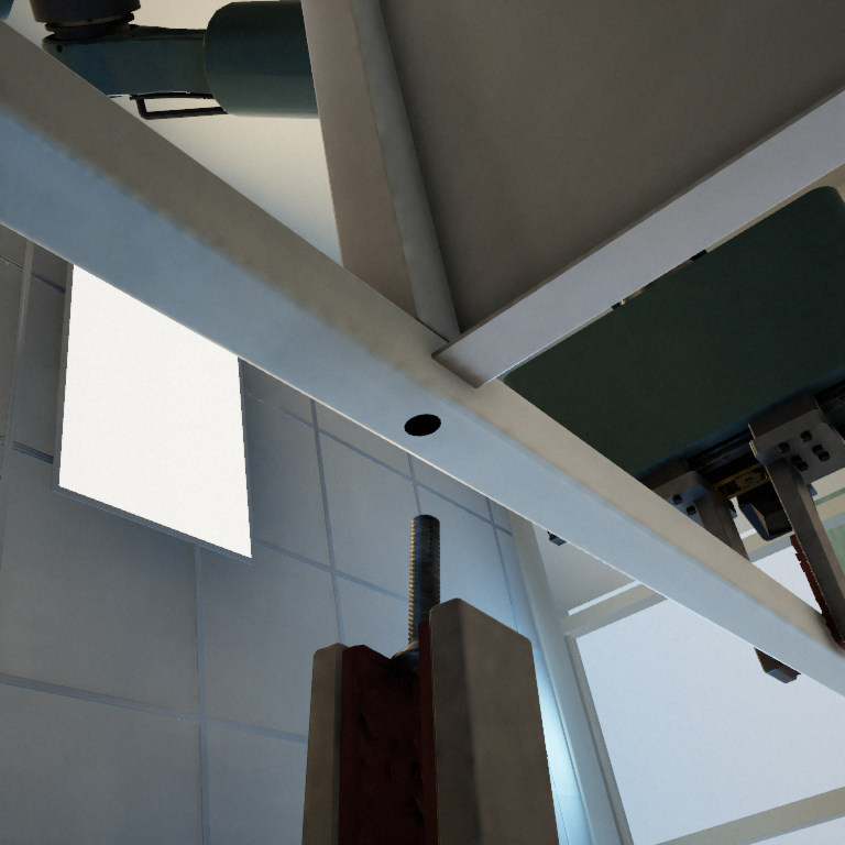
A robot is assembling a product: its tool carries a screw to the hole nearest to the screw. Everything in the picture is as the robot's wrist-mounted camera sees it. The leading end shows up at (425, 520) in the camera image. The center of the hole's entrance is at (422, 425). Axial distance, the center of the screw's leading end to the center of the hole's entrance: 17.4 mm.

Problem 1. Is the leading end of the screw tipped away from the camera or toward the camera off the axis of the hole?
away

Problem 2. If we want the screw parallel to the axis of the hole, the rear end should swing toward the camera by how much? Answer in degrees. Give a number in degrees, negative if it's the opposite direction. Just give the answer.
-5

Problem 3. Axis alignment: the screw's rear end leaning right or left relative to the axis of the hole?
left

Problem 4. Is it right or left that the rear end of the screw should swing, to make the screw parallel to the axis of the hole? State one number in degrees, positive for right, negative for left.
9

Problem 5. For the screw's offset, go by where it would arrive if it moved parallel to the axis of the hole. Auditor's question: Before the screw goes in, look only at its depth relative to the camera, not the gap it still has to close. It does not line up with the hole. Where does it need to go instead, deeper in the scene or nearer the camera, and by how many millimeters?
Nearer the camera, 1.7 mm

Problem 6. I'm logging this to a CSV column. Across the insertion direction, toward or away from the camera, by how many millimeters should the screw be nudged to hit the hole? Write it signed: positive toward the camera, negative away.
1.7
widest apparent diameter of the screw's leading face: 30 px
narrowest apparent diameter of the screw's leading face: 17 px
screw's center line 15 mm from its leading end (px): (424, 602)
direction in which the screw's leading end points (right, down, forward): [0.01, -0.76, 0.65]
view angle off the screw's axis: 55°
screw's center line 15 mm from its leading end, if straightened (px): (440, 605)
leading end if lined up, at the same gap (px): (439, 512)
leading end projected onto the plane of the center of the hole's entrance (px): (409, 433)
